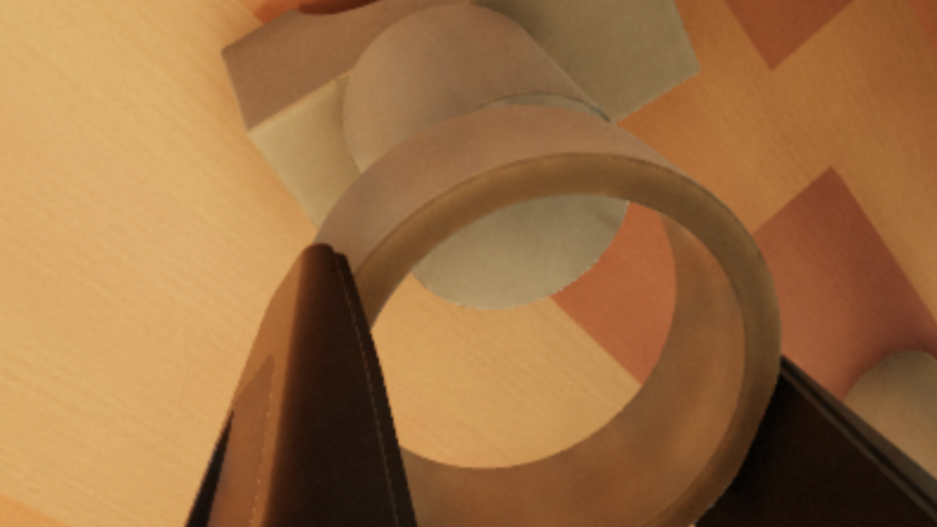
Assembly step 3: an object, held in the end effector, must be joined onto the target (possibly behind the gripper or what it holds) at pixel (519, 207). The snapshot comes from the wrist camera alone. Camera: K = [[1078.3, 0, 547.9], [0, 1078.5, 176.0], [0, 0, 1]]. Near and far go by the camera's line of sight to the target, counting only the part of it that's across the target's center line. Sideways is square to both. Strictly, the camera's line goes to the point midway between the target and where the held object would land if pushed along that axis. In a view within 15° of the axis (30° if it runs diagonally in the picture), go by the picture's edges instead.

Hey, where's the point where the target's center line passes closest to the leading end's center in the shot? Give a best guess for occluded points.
(597, 320)
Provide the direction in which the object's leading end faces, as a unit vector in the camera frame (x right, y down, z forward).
[-0.29, -0.30, 0.91]
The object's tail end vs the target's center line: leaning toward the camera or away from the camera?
Toward
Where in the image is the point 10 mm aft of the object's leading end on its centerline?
(542, 361)
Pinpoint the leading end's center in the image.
(512, 312)
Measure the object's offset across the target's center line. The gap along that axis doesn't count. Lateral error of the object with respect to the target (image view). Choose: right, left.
Left
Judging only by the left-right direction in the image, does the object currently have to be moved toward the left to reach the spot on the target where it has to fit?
No
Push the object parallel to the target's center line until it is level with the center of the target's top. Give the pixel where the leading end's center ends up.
(444, 195)
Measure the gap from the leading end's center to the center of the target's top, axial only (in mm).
22.3
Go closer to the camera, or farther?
Farther.
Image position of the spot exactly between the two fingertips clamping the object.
(530, 322)
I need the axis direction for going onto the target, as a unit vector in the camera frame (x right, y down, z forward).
[-0.36, -0.47, 0.80]
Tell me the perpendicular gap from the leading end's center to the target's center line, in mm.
9.5
